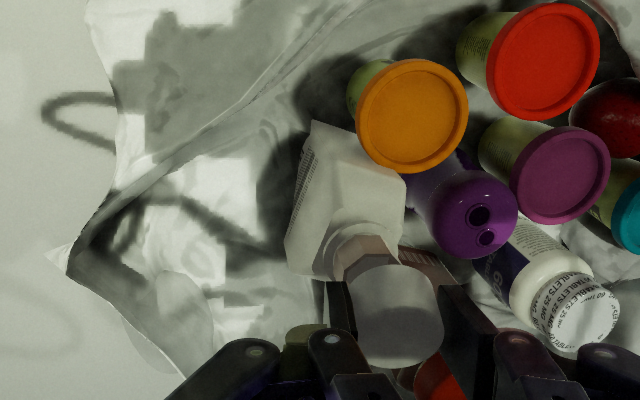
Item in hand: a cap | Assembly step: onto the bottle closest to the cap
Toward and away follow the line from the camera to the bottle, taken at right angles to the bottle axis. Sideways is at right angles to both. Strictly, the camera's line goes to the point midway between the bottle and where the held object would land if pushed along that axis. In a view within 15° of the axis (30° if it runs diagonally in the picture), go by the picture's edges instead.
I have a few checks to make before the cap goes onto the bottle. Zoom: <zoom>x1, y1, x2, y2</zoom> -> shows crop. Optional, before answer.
<zoom>310, 220, 460, 370</zoom>
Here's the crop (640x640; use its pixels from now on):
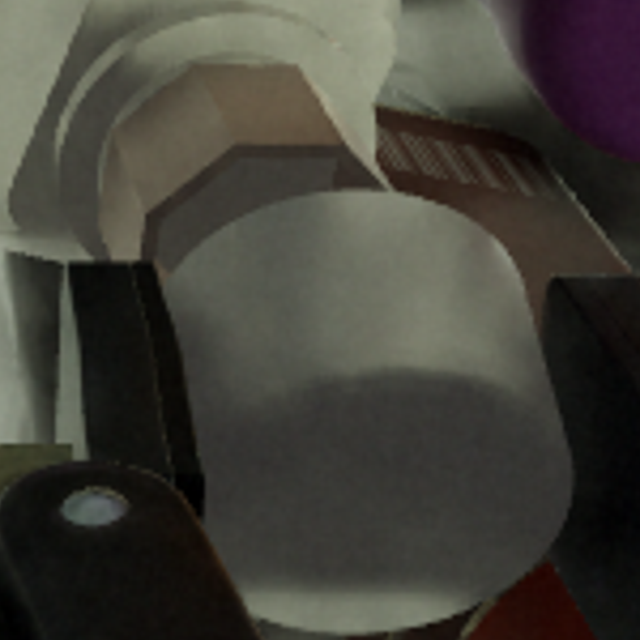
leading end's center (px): (338, 332)
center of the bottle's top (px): (270, 265)
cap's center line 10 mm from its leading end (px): (356, 427)
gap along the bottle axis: 11 mm
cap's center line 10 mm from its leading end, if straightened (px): (377, 409)
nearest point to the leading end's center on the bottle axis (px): (307, 340)
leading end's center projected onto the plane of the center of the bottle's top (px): (299, 257)
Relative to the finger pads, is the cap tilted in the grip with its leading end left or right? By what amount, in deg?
0°
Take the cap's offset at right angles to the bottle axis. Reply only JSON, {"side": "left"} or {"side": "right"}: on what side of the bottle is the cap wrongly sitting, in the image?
{"side": "right"}
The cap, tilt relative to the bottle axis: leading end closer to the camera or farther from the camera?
closer
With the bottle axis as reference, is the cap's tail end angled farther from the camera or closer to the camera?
farther
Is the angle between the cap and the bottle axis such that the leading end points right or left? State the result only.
right
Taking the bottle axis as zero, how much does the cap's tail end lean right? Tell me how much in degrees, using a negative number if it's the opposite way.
-12
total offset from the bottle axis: 3 mm
